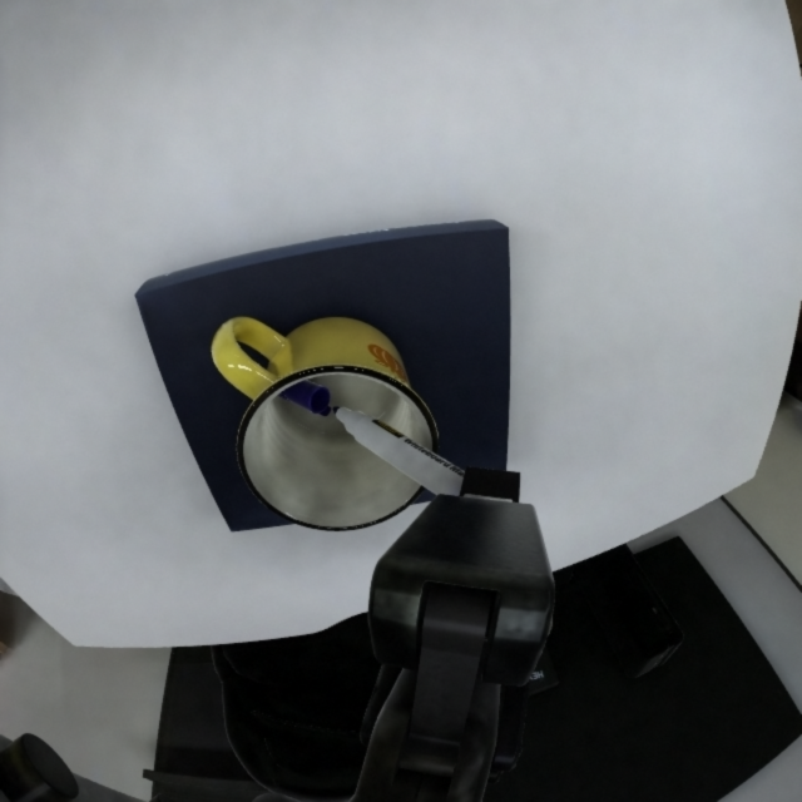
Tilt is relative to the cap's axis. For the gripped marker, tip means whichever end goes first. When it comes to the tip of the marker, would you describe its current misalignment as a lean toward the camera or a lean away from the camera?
Away
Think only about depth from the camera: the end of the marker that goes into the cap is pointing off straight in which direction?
Away from the camera
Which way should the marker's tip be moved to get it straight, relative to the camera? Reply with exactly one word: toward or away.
toward
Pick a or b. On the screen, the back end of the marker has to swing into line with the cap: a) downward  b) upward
b
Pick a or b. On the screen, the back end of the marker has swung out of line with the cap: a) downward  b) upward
a
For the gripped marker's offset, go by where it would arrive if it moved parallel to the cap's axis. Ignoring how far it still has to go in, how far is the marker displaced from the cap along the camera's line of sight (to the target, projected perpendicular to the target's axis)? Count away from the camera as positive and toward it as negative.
+5 mm
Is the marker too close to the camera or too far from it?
Too far
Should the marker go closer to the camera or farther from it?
Closer
